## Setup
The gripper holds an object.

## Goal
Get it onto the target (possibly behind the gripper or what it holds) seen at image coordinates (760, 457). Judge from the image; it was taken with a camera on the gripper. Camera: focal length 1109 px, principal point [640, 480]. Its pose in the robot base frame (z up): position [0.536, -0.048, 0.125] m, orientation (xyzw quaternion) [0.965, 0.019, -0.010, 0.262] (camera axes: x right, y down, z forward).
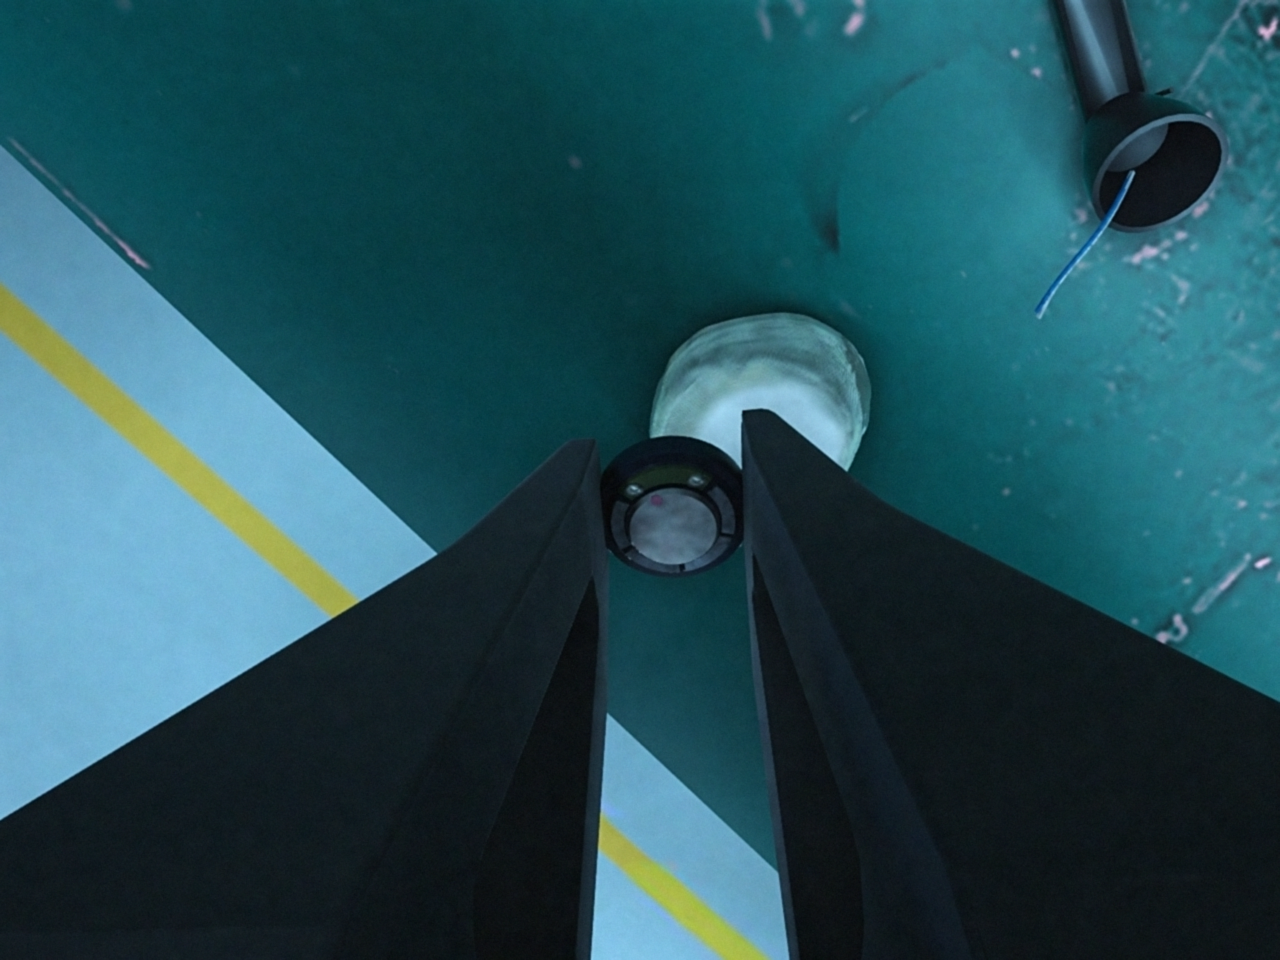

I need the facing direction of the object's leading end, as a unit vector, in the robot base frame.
[-0.01, 0.06, -1.00]
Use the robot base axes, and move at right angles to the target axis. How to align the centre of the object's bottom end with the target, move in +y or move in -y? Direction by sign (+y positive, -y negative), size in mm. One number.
-2.8
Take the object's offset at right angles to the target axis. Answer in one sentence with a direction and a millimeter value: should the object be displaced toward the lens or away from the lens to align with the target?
It should be displaced 4.0 mm away from the lens.
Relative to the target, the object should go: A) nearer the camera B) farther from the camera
B
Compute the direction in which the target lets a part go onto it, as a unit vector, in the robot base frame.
[0.00, 0.00, -1.00]
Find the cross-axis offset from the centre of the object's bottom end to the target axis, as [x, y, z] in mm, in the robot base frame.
[10.2, -2.8, 0.0]
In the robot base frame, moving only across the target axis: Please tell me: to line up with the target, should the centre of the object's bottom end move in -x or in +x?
+x
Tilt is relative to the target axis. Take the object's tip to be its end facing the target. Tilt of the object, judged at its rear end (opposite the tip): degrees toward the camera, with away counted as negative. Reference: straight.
-3.2°
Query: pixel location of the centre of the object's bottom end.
[672, 501]
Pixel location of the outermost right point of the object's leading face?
[751, 495]
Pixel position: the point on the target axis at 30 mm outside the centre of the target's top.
[781, 616]
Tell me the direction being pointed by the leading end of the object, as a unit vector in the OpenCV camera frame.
[0.02, -0.55, 0.83]
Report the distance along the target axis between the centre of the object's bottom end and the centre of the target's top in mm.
14.9 mm
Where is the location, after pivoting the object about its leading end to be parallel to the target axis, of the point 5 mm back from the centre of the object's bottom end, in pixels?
[672, 527]
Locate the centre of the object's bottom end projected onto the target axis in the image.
[769, 528]
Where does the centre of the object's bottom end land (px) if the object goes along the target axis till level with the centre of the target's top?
[673, 433]
